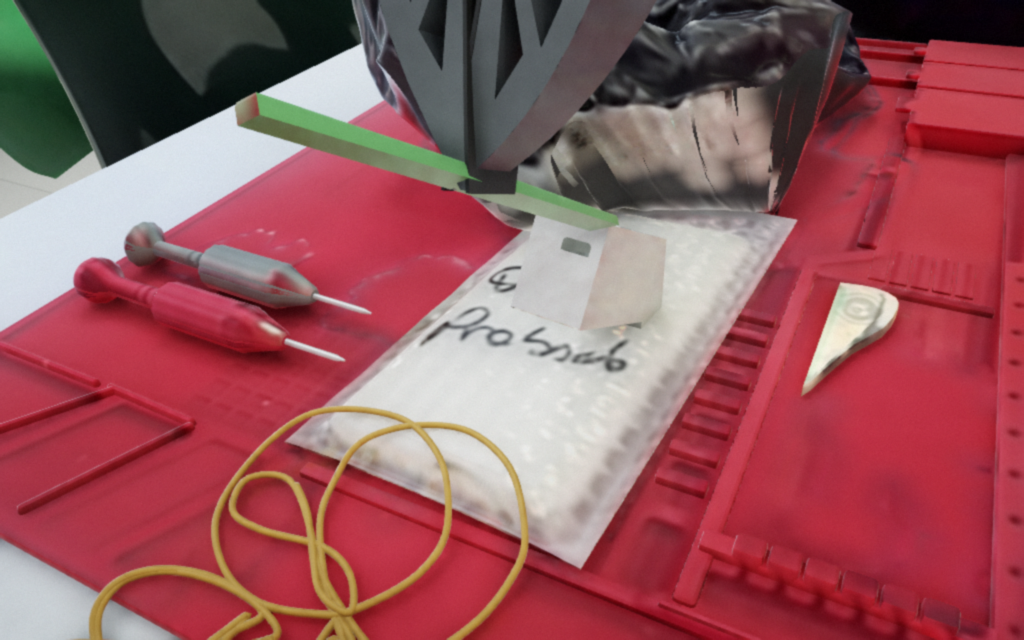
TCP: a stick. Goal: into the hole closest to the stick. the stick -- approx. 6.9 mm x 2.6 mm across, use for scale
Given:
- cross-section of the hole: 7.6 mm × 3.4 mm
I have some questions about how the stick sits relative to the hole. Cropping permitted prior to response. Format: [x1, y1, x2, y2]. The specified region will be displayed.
[520, 130, 680, 290]
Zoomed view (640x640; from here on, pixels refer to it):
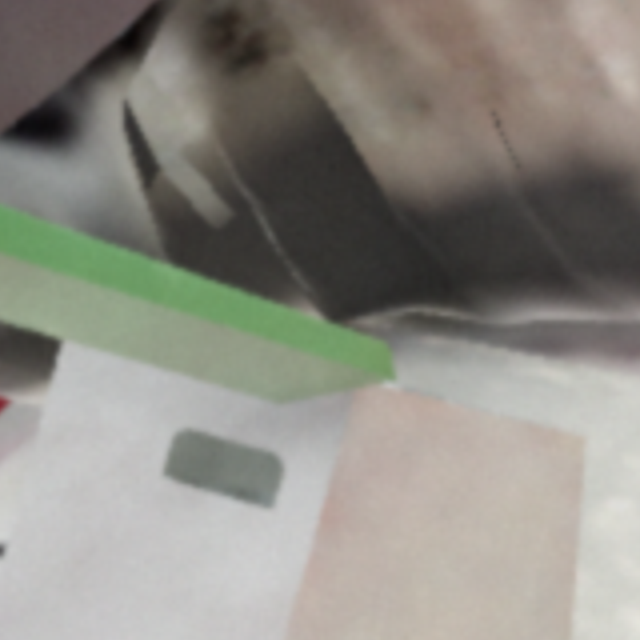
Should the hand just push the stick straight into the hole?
No. Roll the stick 28° clockwise, as seen from its tail end. Shift the stick 7 mm toward the bottom of the picture and 7 mm further from the camera. Then slide it straight in.
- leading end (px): (343, 371)
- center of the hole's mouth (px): (224, 467)
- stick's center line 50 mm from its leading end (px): (37, 272)
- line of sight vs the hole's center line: 20°
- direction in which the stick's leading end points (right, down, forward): [0.39, -0.02, 0.92]
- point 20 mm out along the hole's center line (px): (105, 449)
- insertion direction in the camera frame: [0.41, -0.03, 0.91]
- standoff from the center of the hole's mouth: 1 mm
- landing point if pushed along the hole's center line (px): (349, 372)
